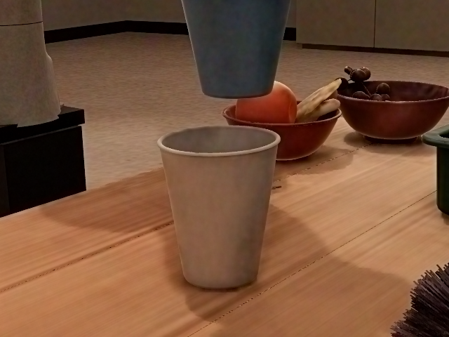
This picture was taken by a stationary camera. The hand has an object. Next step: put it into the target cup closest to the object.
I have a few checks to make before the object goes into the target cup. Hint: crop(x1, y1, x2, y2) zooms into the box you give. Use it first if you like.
crop(110, 0, 370, 260)
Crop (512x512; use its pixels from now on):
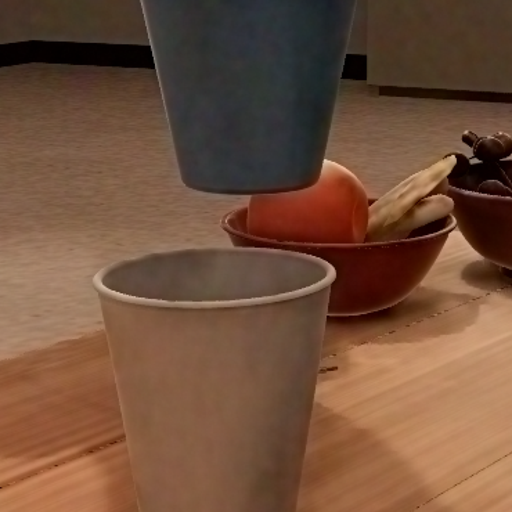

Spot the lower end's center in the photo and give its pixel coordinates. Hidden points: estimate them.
(250, 184)

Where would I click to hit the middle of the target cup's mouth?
(214, 273)

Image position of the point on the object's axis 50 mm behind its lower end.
(249, 49)

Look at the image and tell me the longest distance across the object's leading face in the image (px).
135 px

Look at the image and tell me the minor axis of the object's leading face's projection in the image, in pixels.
23 px

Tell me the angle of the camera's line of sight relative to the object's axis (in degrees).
80°

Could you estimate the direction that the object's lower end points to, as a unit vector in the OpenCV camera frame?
[0.02, 0.96, 0.27]

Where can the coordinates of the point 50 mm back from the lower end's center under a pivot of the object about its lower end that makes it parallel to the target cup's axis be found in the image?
(248, 49)

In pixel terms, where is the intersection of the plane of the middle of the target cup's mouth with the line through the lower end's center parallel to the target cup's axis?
(251, 273)

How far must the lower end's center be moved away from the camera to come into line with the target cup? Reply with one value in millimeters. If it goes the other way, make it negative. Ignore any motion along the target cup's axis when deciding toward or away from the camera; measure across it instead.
0.8

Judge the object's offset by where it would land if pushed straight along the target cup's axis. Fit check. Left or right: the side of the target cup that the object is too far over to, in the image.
Right

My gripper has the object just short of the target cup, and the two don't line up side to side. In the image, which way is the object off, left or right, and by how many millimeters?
Right, 14.2 mm

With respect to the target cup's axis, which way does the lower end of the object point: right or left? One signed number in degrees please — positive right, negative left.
0
